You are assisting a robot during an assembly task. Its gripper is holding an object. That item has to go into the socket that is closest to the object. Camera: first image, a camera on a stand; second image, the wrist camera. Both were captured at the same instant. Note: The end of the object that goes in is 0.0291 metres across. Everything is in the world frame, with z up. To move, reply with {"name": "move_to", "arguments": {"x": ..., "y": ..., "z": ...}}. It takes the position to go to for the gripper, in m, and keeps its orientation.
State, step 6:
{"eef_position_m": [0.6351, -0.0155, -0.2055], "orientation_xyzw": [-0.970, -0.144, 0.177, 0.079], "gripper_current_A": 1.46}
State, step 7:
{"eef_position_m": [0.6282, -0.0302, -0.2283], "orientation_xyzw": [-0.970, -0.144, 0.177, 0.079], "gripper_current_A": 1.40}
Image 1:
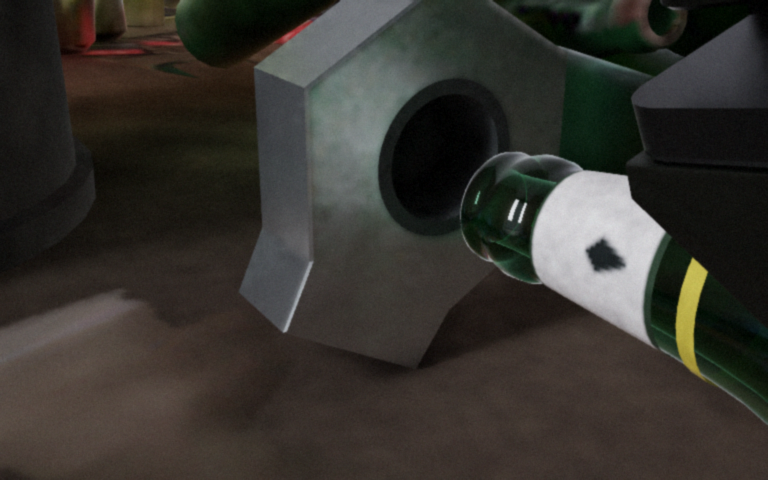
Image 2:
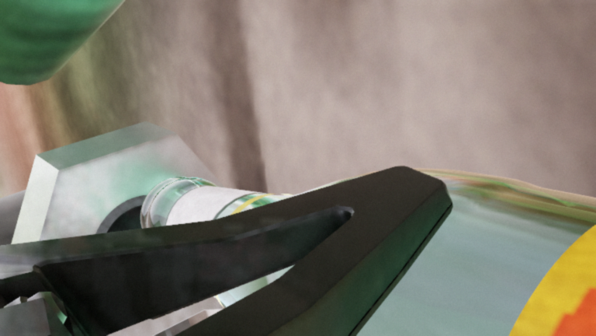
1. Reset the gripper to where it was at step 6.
{"name": "move_to", "arguments": {"x": 0.6351, "y": -0.0155, "z": -0.2055}}
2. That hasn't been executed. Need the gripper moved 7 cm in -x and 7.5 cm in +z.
{"name": "move_to", "arguments": {"x": 0.5582, "y": -0.0302, "z": -0.1533}}
